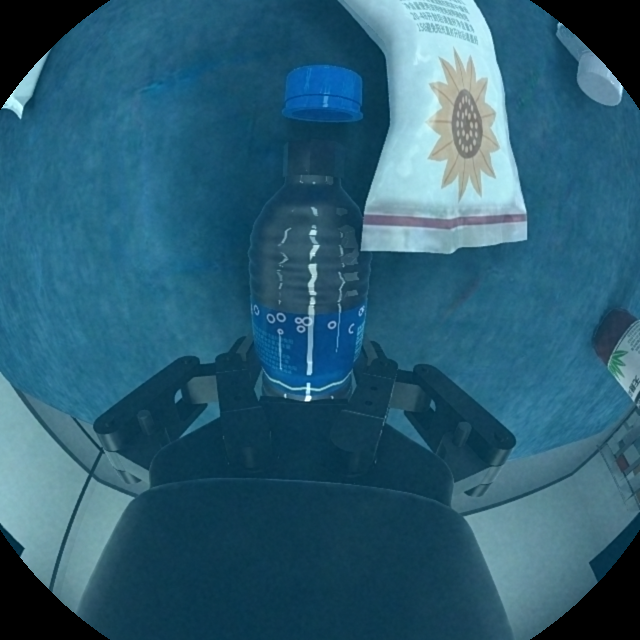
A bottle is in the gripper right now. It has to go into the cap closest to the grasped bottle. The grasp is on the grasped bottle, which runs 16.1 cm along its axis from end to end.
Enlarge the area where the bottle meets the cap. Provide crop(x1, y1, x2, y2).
crop(170, 40, 450, 320)
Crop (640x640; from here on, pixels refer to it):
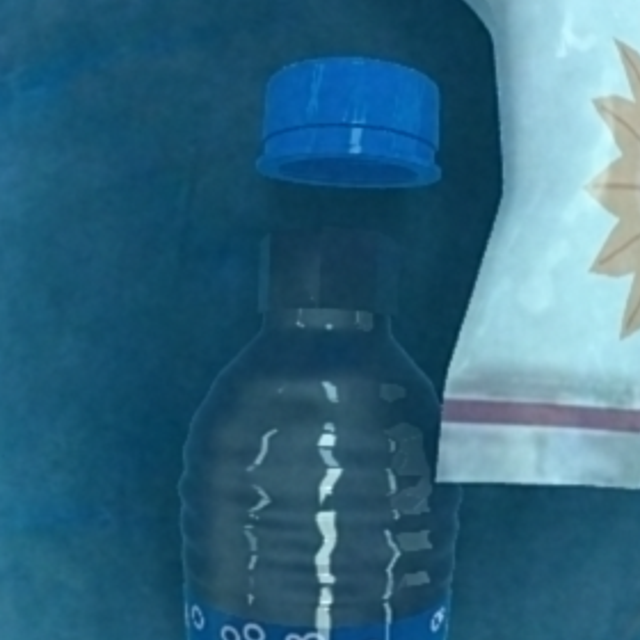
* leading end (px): (329, 240)
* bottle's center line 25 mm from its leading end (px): (324, 366)
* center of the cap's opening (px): (348, 172)
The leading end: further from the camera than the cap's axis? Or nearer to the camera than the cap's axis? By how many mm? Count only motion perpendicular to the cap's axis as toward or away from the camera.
Can't tell exactly from this view: probably between 2.0 mm nearer and 8.0 mm further. A closer look or another angle would help.
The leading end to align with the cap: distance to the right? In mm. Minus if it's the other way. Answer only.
+2.6
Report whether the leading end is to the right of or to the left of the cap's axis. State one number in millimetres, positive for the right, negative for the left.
-2.6
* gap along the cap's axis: 13.2 mm
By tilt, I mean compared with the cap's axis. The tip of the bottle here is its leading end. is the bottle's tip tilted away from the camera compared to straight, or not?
yes
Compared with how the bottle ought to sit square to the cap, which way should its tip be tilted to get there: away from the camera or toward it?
Toward it
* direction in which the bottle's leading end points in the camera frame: [0.04, -0.90, -0.44]
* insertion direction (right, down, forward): [0.05, -0.84, -0.54]
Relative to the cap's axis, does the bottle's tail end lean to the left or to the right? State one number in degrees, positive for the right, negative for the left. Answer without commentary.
+1
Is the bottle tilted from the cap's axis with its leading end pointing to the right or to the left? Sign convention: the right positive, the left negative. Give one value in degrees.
-1
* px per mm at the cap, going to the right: 5.7
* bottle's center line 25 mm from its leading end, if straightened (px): (323, 365)
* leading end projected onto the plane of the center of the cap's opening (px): (333, 175)
